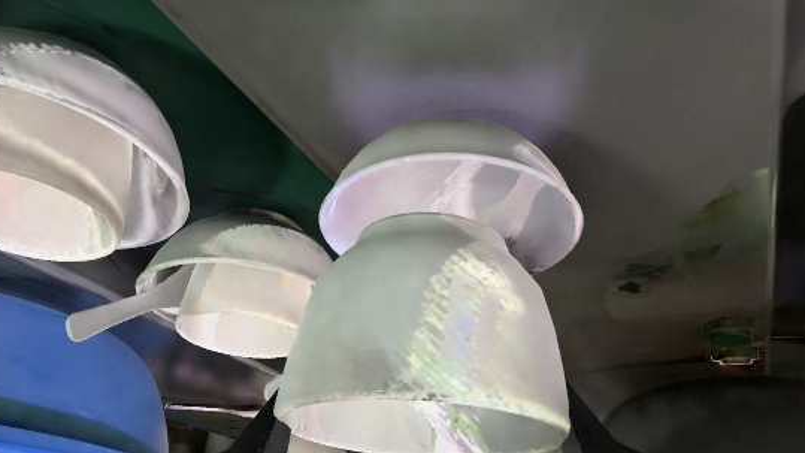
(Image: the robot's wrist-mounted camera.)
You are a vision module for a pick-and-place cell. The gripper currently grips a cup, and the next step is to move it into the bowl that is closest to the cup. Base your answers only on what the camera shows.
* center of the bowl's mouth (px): [449, 234]
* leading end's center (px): [431, 250]
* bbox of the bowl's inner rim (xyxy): [326, 161, 575, 286]
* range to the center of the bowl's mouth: 21.7 cm
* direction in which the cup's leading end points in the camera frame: [0.07, -0.90, 0.43]
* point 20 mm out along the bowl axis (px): [447, 288]
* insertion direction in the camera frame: [0.05, -0.89, 0.44]

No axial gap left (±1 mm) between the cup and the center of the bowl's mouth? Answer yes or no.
no
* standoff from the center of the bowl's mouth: 25 mm
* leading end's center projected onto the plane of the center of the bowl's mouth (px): [434, 176]
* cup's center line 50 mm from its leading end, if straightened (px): [424, 434]
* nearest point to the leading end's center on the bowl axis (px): [447, 300]

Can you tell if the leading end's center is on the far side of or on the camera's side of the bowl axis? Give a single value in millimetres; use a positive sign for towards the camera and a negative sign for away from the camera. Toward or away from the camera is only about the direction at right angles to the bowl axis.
34

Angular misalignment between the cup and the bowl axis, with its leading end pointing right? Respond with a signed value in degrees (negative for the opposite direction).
1
